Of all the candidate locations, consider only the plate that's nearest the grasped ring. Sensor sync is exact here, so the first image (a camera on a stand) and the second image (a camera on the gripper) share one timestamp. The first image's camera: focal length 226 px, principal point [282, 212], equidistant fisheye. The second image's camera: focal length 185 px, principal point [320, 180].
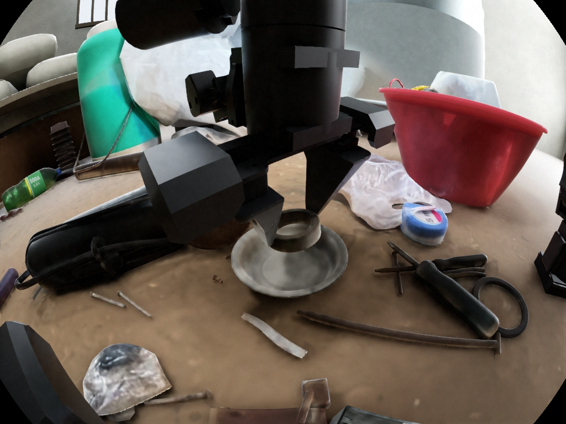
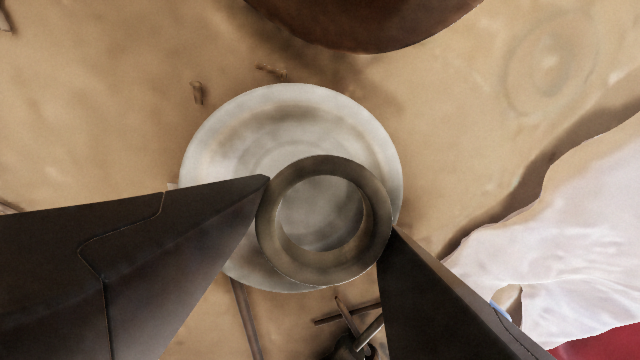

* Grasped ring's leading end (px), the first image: [293, 235]
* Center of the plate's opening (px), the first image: [289, 250]
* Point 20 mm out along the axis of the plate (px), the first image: [288, 231]
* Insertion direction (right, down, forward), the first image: [0.05, 0.86, 0.50]
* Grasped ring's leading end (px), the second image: [322, 212]
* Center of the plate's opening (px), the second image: [299, 204]
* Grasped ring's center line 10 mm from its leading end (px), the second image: [324, 221]
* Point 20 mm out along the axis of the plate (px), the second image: [300, 225]
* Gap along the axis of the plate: 10.3 mm
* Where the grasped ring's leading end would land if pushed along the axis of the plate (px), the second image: [319, 203]
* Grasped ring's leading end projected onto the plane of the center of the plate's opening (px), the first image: [293, 244]
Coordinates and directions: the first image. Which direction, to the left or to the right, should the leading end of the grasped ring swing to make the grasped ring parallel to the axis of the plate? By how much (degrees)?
Left, 7 deg
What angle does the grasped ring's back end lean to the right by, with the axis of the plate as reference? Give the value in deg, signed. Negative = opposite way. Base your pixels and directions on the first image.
-7
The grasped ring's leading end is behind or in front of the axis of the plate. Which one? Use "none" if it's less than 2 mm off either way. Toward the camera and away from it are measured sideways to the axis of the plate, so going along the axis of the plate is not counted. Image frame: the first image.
Behind
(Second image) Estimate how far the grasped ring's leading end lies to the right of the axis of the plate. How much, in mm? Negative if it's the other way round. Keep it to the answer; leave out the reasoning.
9.6
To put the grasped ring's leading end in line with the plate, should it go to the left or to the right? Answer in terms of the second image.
Left
